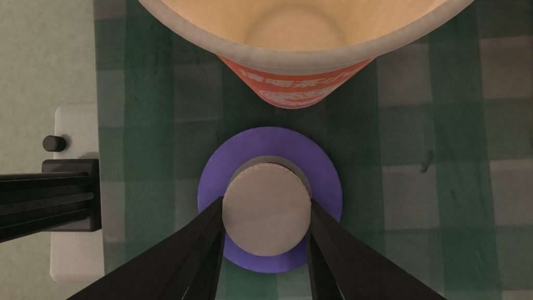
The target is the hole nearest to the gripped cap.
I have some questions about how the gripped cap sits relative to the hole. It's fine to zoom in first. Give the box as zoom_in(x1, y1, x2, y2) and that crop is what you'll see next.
zoom_in(200, 140, 330, 270)
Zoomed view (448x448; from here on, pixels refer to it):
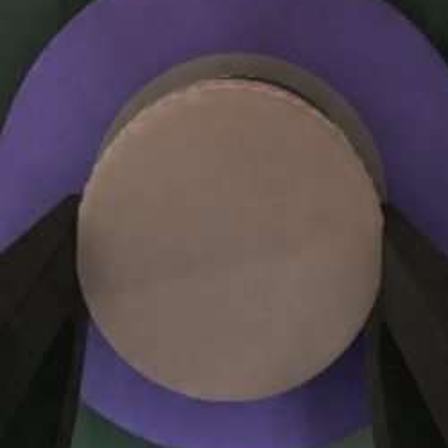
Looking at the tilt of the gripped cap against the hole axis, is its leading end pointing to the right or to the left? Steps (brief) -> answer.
Leading end at (230, 219)
10 mm back along its center line: (230, 234)
If it were straight, that would be at (225, 231)
The difference has a component of 5.0 px to the right
At about 8.01 px/mm, that's 5.0 / 8.01 = 0.6 mm
Its back end leans asin(0.6 / 10) = 3° that way, so its leading end points to the left
So: left
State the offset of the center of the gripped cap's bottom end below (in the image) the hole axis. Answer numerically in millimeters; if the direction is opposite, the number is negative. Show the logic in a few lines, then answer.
Leading end at (230, 219), hole at (236, 202)
Gap along the axis ≈ 15.3 mm
Pushed straight in, it lands at (236, 204)
Its miss has a component of 1.6 px toward the bottom of the picture
Scale that way ≈ 6.63 px/mm
Offset = 1.6 / 6.63 = 0.2 mm
So: 0.2
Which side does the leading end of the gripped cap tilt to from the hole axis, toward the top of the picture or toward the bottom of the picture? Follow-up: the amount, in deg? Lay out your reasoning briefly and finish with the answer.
Leading end at (230, 219)
10 mm back along its center line: (230, 234)
If it were straight, that would be at (225, 231)
The difference has a component of 3.0 px toward the bottom of the picture
At about 8.15 px/mm, that's 3.0 / 8.15 = 0.4 mm
Its back end leans asin(0.4 / 10) = 2° that way, so its leading end points toward the top of the picture
So: 2° up
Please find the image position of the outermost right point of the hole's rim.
(364, 204)
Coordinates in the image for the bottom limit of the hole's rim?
(236, 332)
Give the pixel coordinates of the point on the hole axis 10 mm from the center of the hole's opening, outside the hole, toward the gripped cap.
(232, 212)
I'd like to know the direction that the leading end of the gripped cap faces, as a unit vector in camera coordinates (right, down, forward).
[0.00, 0.02, 1.00]
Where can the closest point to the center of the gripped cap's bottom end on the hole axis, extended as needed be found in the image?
(230, 217)
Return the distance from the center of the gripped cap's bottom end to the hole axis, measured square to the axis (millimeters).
0.2
